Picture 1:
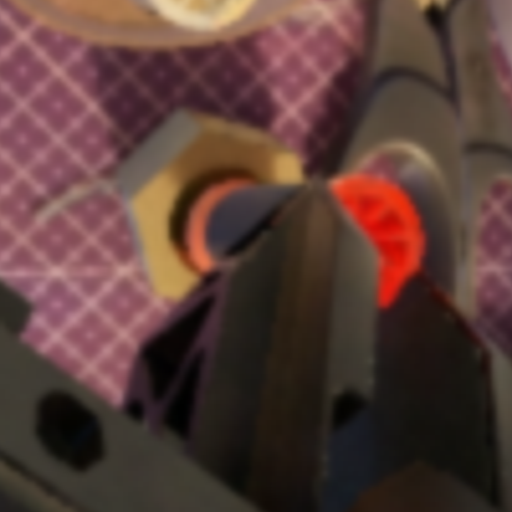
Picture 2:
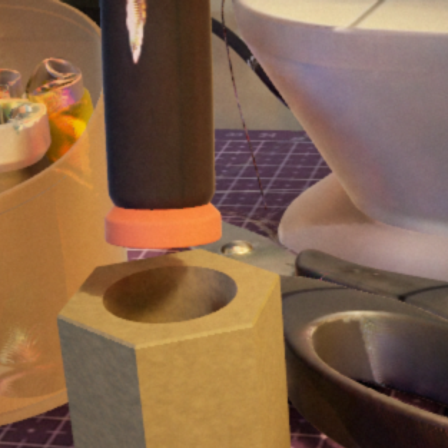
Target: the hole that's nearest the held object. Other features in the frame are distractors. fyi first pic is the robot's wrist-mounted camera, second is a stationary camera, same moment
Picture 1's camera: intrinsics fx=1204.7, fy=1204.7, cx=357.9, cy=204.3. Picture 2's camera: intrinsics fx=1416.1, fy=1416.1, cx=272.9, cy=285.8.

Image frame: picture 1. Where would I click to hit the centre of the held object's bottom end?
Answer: [236, 233]
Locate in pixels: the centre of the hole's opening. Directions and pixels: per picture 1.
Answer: [227, 224]
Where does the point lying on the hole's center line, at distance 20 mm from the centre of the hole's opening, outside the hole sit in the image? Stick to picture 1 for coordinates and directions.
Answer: [246, 248]
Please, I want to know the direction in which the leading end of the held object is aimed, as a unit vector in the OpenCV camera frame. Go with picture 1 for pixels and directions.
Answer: [-0.42, 0.00, 0.91]
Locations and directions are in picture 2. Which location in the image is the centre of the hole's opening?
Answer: [170, 293]
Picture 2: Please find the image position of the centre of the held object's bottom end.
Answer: [163, 239]
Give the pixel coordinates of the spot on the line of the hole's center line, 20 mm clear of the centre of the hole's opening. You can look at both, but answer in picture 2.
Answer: [158, 179]
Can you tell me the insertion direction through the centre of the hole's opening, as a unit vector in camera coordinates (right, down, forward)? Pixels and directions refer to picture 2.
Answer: [0.06, 0.91, 0.42]
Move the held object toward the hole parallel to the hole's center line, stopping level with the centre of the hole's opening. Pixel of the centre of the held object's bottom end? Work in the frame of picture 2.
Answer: [168, 292]
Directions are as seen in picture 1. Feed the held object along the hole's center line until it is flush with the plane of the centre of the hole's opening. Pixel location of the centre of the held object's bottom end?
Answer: [227, 222]
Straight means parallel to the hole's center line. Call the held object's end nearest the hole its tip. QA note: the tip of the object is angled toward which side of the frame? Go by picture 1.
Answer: Left
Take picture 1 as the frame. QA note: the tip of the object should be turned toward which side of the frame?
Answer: Right
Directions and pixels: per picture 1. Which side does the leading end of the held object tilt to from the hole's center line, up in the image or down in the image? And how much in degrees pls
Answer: down, 9.8°
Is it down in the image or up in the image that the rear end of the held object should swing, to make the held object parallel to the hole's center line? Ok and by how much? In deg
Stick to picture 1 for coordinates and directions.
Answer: down, 9.8°
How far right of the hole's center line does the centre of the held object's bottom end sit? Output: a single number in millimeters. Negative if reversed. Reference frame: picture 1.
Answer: 0.0
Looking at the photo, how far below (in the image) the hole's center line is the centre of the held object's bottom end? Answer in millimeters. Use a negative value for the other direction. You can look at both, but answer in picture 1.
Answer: -0.4
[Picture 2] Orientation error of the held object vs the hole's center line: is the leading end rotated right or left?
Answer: left
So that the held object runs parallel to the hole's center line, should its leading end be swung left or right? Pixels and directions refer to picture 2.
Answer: right
